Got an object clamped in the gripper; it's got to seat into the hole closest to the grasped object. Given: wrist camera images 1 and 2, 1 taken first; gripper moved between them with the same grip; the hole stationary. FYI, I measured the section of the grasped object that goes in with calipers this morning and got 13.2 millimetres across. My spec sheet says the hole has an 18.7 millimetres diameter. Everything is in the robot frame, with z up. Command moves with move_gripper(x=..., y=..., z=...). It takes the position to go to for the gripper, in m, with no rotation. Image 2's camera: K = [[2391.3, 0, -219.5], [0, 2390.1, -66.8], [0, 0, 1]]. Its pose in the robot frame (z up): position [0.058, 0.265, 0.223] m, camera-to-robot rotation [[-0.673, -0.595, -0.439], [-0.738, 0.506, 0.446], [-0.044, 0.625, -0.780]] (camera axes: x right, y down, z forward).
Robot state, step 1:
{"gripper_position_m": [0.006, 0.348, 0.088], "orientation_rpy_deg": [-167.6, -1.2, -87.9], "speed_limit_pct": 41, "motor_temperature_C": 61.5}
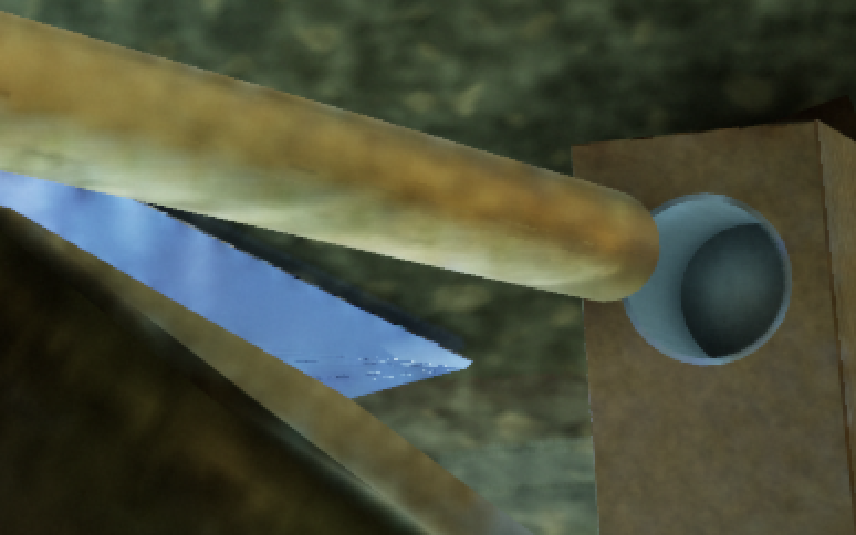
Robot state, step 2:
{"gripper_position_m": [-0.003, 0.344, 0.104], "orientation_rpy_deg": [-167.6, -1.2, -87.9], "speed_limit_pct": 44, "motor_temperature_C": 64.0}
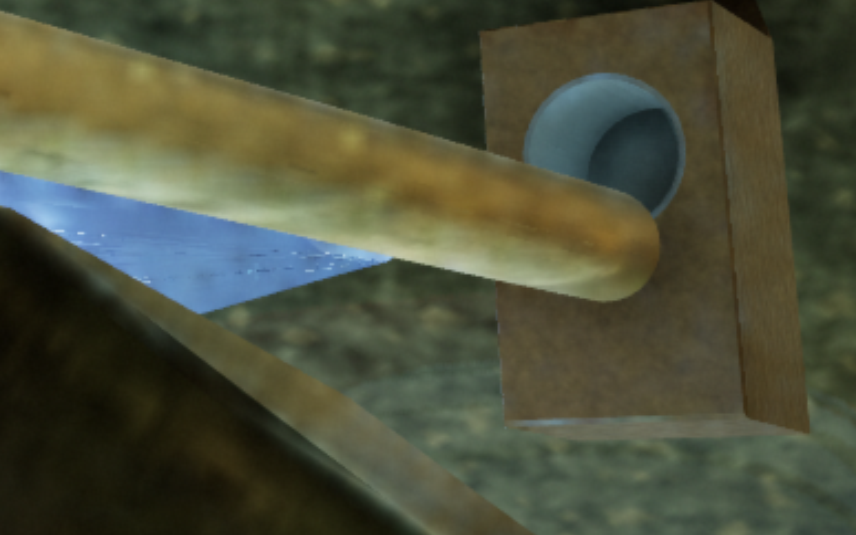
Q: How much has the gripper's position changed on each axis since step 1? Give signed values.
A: [-0.009, -0.004, 0.016]
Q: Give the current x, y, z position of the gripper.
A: [-0.003, 0.344, 0.104]
